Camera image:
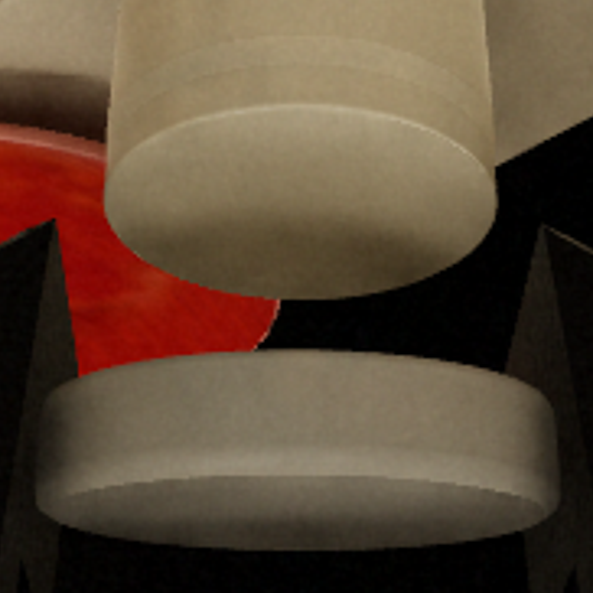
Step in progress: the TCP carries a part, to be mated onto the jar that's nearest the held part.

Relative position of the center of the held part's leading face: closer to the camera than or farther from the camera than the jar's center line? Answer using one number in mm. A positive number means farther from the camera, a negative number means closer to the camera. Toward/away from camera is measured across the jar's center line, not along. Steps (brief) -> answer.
Leading end at [296, 414], jar at [299, 216]
Gap along the axis ≈ 21.7 mm
Pushed straight on, it lands at [298, 200]
Its miss has a component of 15.2 px closer to the camera
Scale that way ≈ 4.97 px/mm
Offset = 15.2 / 4.97 = 3.1 mm
Final answer: -3.1

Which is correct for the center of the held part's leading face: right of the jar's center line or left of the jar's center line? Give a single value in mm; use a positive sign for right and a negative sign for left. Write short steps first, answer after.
Leading end at [296, 414], jar at [299, 216]
Gap along the axis ≈ 21.7 mm
Pushed straight on, it lands at [298, 200]
Its miss has a component of 1.8 px left
Scale that way ≈ 10.11 px/mm
Offset = 1.8 / 10.11 = 0.2 mm
Final answer: -0.2

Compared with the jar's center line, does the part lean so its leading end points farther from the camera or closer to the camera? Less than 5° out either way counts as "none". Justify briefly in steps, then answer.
If it were straight, the part would be seen about 69° from end-on
It's seen about 78° from end-on
Its rear end leans 78 - 69 = 9° farther from the camera, so its leading end points closer to the camera
Final answer: Closer

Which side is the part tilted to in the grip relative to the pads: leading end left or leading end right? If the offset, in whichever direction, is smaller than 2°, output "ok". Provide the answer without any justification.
ok
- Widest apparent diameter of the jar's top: 392 px
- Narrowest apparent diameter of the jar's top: 190 px
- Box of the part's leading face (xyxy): [41, 348, 553, 462]
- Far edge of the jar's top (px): [299, 302]
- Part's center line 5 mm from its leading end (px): [296, 472]
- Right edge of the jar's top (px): [498, 217]
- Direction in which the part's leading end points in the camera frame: [0.01, -0.89, 0.45]
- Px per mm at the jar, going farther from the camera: 4.9
